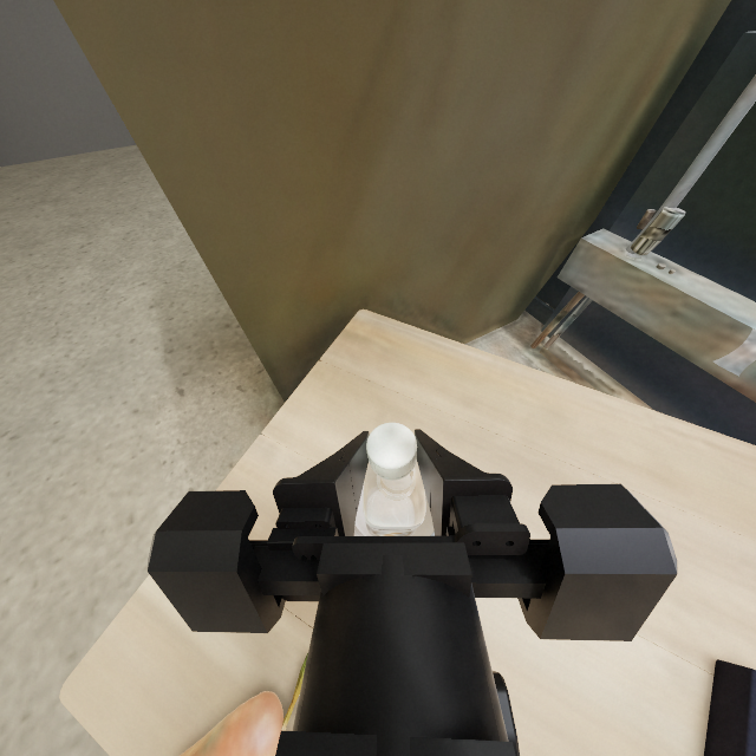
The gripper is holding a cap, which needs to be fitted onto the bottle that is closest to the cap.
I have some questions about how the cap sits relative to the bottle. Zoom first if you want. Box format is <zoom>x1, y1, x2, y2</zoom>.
<zoom>340, 400, 460, 520</zoom>
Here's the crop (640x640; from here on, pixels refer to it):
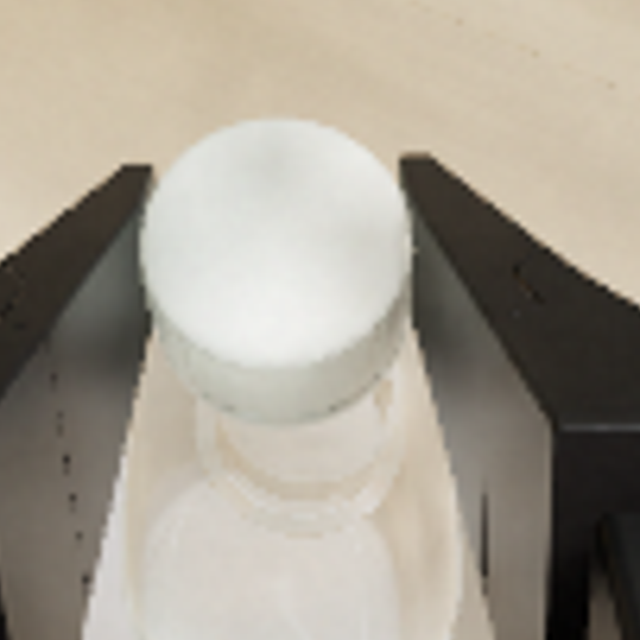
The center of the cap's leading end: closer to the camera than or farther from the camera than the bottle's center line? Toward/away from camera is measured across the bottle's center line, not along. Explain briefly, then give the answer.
Leading end at [281, 301], bottle at [306, 383]
Gap along the axis ≈ 12.8 mm
Pushed straight on, it lands at [277, 333]
Its miss has a component of 44.6 px farther from the camera
Scale that way ≈ 7.55 px/mm
Offset = 44.6 / 7.55 = 5.9 mm
So: farther
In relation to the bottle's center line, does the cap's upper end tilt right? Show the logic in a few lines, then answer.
Leading end at [281, 301]
10 mm back along its center line: [278, 267]
If it were straight, that would be at [284, 274]
The difference has a component of 8.0 px left
At about 8.27 px/mm, that's 8.0 / 8.27 = 1.0 mm
Its upper end leans asin(1.0 / 10) = 6° that way, so its leading end points right
So: no
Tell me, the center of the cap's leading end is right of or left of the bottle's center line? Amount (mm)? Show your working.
Leading end at [281, 301], bottle at [306, 383]
Gap along the axis ≈ 12.8 mm
Pushed straight on, it lands at [277, 333]
Its miss has a component of 36.1 px left
Scale that way ≈ 7.58 px/mm
Offset = 36.1 / 7.58 = 4.8 mm
So: left, 4.8 mm
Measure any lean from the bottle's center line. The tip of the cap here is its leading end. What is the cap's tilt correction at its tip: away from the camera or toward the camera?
The tip needs 5° away from the camera.
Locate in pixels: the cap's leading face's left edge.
[157, 284]
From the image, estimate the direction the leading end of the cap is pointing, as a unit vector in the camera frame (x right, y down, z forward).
[0.08, 0.64, 0.76]
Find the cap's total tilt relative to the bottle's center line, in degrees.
7°
